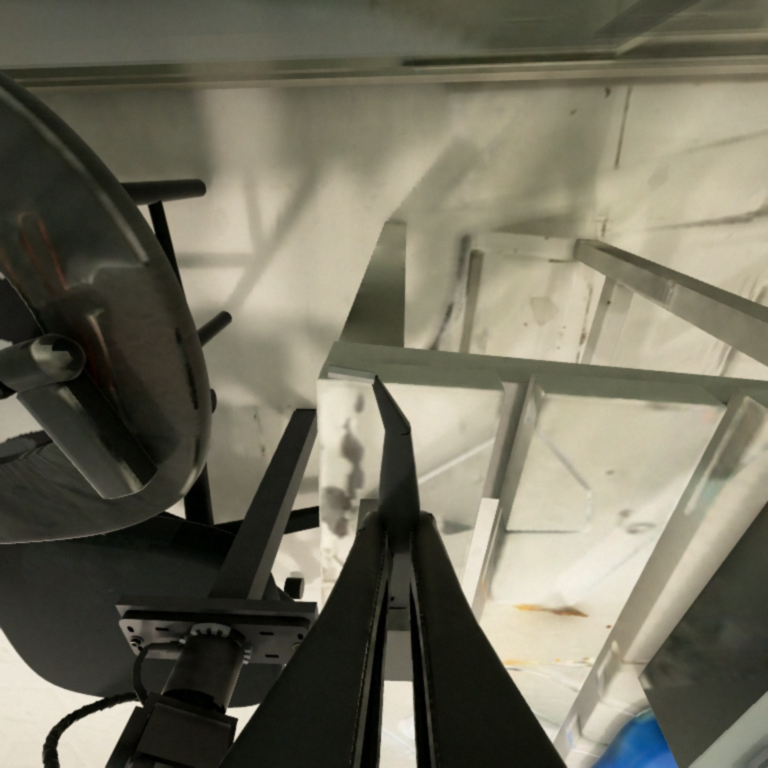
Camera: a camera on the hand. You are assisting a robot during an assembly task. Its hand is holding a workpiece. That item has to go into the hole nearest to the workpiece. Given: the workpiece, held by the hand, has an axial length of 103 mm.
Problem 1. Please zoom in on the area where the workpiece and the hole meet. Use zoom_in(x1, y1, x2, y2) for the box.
zoom_in(310, 470, 470, 630)
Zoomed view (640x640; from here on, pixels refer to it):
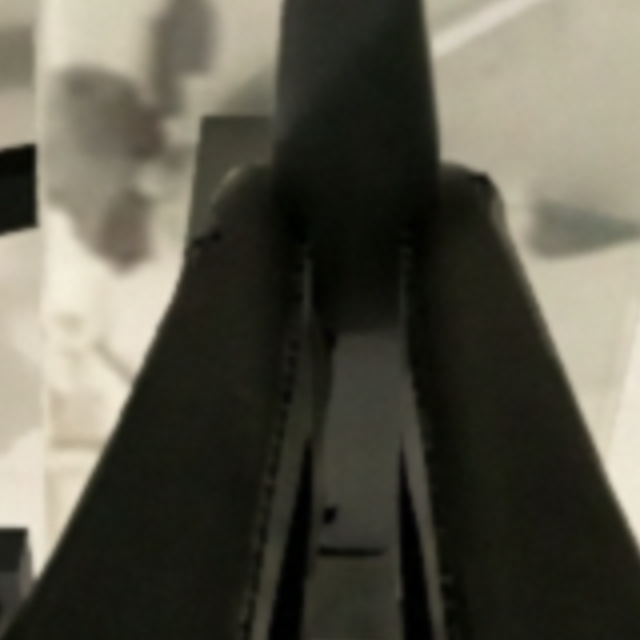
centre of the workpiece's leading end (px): [359, 536]
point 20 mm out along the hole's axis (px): [327, 371]

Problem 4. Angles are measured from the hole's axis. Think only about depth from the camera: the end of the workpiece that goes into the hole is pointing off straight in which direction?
Away from the camera

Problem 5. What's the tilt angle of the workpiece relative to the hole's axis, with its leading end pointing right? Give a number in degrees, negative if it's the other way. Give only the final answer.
1

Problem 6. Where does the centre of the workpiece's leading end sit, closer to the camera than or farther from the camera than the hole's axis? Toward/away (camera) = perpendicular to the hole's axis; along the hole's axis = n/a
closer

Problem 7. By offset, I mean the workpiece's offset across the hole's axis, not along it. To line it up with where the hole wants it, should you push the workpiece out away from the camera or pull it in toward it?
Push out
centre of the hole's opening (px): [330, 536]
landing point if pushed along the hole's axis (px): [360, 557]
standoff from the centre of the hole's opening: 3 mm
